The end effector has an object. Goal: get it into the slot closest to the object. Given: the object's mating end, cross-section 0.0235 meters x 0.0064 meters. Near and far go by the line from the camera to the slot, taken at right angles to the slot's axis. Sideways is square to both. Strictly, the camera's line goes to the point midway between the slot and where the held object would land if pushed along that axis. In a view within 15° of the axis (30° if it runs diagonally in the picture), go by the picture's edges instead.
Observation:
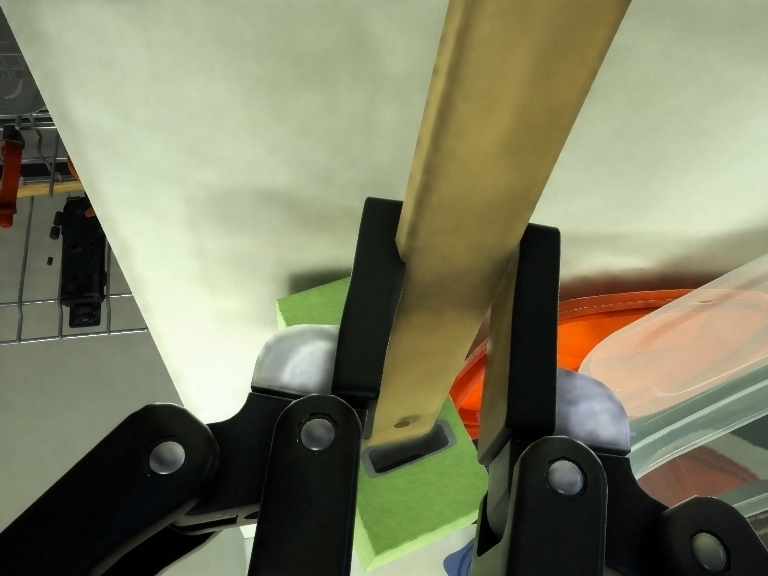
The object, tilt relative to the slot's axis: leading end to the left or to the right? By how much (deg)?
1° right

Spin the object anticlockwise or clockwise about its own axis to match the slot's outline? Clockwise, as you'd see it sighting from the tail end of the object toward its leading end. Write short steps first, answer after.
Across its leading end, its midline runs from (354, 438) to (423, 427)
Matched to the slot, that would run from (356, 445) to (420, 420)
So it's rolled about 12° clockwise
Answer: Anticlockwise

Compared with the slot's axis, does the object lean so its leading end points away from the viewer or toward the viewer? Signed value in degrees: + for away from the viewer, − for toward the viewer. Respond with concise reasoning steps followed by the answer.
Leading end at (389, 433)
50 mm back along its center line: (413, 363)
If it were straight, that would be at (413, 368)
The difference has a component of 4.5 px away from the viewer
At about 4.02 px/mm, that's 4.5 / 4.02 = 1.1 mm
Its tail end leans asin(1.1 / 50) = 1° that way, so its leading end points toward the viewer
Answer: -1
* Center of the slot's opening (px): (408, 447)
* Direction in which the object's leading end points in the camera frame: [-0.10, 0.51, 0.85]
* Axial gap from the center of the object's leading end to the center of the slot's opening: 12.9 mm
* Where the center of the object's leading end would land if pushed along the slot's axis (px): (384, 445)
